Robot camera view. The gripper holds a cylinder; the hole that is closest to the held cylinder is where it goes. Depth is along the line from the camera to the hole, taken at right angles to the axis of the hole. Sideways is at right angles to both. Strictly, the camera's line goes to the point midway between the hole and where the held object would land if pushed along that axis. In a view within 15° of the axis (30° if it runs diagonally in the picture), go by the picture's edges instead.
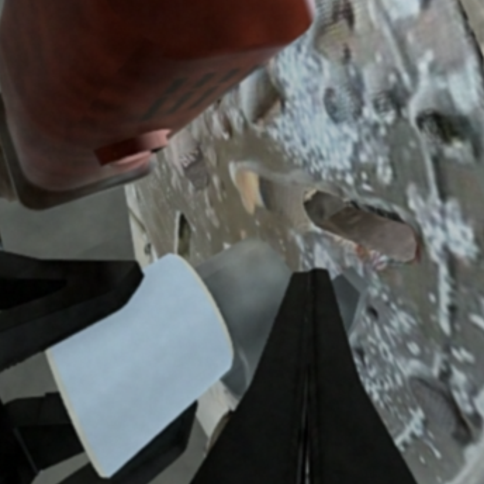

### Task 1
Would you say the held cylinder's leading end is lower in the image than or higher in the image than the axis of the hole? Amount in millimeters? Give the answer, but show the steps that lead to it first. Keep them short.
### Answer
Leading end at x=201, y=306, hole at x=212, y=336
Gap along the axis ≈ 1.6 mm
Pushed straight in, it lands at x=206, y=302
Its miss has a component of 31.3 px up in the image
Scale that way ≈ 3.66 px/mm
Offset = 31.3 / 3.66 = 8.6 mm
=> 8.6 mm higher

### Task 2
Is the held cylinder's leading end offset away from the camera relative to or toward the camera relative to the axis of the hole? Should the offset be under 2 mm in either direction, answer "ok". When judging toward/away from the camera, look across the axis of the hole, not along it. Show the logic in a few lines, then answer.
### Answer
Leading end at x=201, y=306, hole at x=212, y=336
Gap along the axis ≈ 1.6 mm
Pushed straight in, it lands at x=206, y=302
Its miss has a component of 9.1 px toward the camera
Scale that way ≈ 0.93 px/mm
Offset = 9.1 / 0.93 = 9.8 mm
=> toward

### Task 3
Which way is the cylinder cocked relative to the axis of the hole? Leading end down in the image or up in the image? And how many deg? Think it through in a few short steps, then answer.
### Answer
Leading end at x=201, y=306
30 mm back along its center line: x=82, y=393
If it were straight, that would be at x=79, y=386
The difference has a component of 7.2 px down in the image
At about 4.71 px/mm, that's 7.2 / 4.71 = 1.5 mm
Its tail end leans asin(1.5 / 30) = 3° that way, so its leading end points up in the image
=> 3 degrees up

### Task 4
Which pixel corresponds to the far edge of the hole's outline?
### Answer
x=200, y=342
